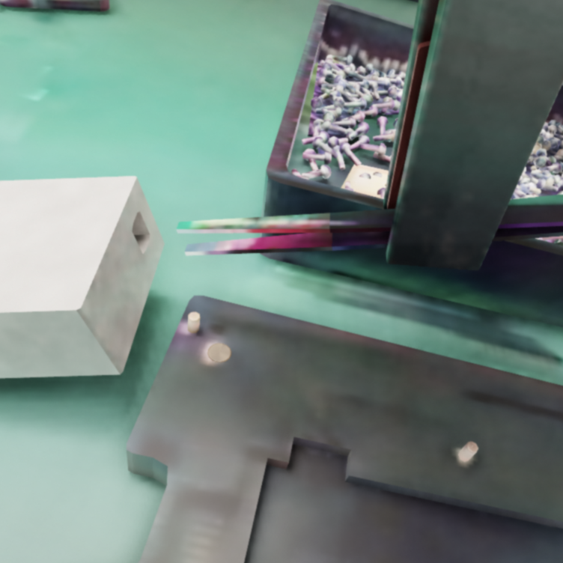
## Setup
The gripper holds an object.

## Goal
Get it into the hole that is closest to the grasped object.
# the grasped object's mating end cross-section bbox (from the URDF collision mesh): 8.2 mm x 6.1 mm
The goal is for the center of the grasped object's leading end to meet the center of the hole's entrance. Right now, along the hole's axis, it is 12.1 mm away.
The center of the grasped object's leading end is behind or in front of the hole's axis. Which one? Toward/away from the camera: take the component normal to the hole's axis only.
in front
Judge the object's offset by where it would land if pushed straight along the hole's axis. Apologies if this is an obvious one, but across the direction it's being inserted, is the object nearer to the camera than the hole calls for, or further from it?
nearer
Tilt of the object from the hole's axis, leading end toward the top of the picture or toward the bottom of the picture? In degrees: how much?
1° down
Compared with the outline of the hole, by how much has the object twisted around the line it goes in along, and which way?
Clockwise, 6°.
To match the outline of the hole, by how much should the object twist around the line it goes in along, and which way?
Anticlockwise, 6°.
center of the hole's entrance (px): (141, 232)
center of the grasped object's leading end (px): (182, 238)
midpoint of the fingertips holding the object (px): (429, 231)
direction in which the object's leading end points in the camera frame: [-1.00, 0.05, 0.03]
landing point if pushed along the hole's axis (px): (133, 240)
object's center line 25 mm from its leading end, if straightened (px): (282, 235)
